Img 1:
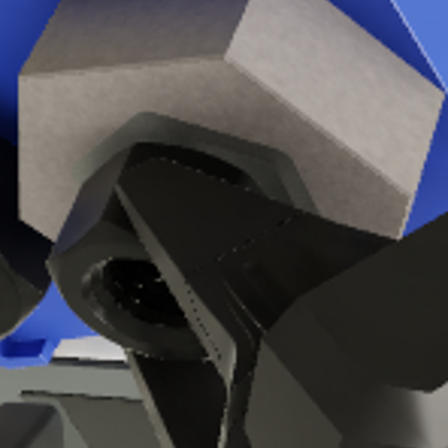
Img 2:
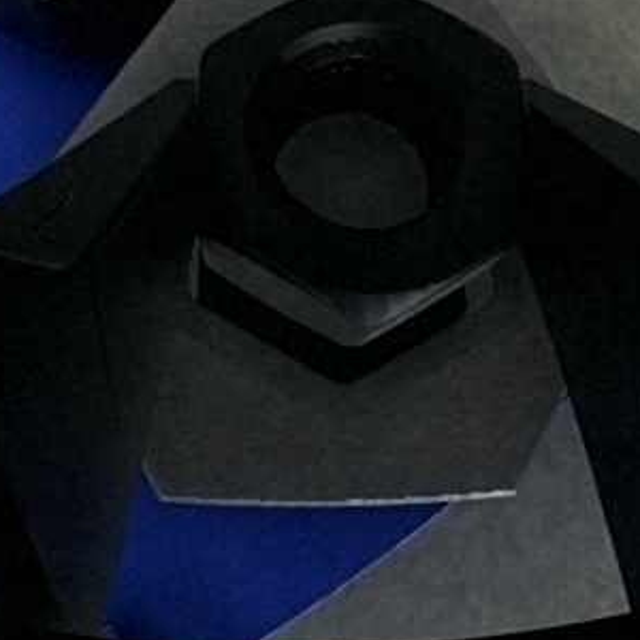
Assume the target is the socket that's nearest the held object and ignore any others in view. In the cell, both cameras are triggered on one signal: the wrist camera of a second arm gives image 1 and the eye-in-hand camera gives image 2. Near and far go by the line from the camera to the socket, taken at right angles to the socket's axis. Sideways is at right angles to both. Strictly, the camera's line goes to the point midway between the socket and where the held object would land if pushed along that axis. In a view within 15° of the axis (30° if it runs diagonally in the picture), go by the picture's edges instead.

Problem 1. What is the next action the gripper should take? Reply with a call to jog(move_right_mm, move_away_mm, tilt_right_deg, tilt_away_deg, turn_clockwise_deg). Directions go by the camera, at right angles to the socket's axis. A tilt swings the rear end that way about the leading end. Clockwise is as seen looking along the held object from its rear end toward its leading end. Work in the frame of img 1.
jog(3.4, 0.1, -1, 0, 0)
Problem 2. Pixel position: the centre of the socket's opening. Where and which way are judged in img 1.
(203, 210)
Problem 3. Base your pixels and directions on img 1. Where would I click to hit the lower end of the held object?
(187, 207)
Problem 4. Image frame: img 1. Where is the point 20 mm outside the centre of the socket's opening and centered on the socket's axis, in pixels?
(173, 281)
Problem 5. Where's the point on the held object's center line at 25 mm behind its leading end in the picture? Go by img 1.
(151, 297)
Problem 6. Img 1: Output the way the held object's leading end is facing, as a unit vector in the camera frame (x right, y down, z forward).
[0.24, -0.72, 0.65]
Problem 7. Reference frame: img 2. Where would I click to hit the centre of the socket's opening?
(342, 216)
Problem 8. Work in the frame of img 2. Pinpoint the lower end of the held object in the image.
(346, 194)
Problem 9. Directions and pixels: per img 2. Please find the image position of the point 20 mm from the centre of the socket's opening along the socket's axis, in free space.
(357, 173)
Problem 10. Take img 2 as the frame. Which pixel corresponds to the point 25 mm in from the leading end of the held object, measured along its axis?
(366, 135)
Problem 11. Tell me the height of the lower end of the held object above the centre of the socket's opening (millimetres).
0.8 mm
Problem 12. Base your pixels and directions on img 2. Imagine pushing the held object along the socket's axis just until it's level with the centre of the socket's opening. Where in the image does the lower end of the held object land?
(346, 196)
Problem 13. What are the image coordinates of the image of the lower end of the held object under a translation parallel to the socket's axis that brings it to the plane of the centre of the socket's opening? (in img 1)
(189, 204)
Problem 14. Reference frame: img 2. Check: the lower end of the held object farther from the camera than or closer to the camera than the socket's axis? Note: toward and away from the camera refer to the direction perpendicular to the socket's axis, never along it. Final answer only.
Farther
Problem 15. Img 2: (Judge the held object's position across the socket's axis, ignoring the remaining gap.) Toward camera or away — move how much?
3.4 mm toward the camera.
